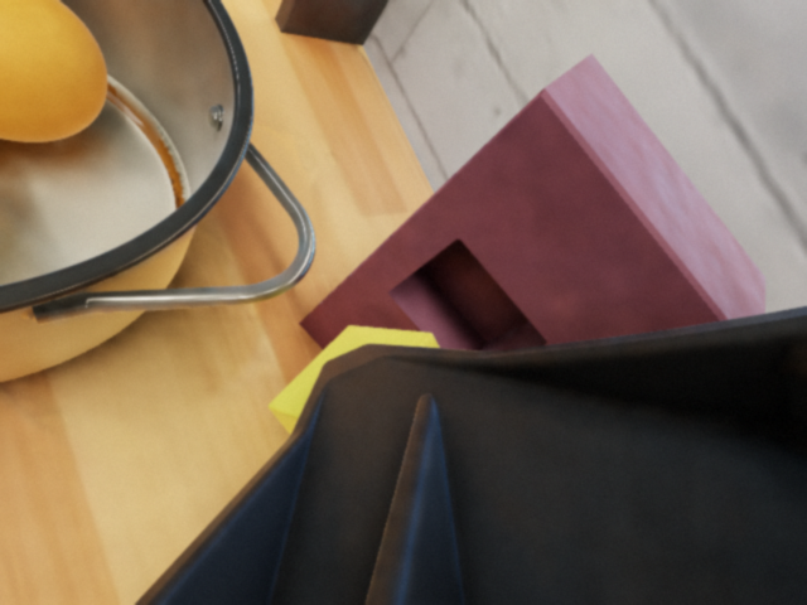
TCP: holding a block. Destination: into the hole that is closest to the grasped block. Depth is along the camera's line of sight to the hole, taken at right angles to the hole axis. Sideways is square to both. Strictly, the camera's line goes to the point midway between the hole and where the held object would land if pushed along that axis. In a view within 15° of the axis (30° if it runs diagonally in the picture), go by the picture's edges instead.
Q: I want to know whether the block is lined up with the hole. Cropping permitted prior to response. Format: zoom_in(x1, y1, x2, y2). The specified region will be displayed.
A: zoom_in(280, 140, 600, 460)
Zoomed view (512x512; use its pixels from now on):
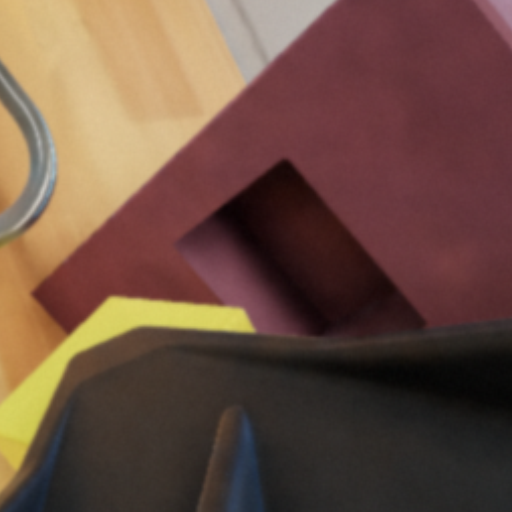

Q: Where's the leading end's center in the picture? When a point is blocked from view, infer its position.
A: (212, 373)

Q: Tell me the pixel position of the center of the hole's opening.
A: (288, 281)

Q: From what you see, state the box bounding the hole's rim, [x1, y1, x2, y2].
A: [171, 156, 429, 379]

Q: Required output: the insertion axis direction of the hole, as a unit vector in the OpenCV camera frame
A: [0.53, -0.55, 0.64]

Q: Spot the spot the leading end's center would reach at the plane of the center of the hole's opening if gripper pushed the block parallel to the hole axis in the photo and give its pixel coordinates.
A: (267, 304)

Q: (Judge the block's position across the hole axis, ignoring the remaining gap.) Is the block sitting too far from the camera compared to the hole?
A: Yes

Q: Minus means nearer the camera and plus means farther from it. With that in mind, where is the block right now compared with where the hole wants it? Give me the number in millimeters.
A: +7.8 mm

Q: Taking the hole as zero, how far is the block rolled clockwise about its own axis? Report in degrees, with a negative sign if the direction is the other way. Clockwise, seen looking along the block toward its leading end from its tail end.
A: 24

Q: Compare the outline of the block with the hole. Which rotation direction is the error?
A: Clockwise

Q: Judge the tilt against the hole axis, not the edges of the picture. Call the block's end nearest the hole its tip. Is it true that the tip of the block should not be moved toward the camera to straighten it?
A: Yes
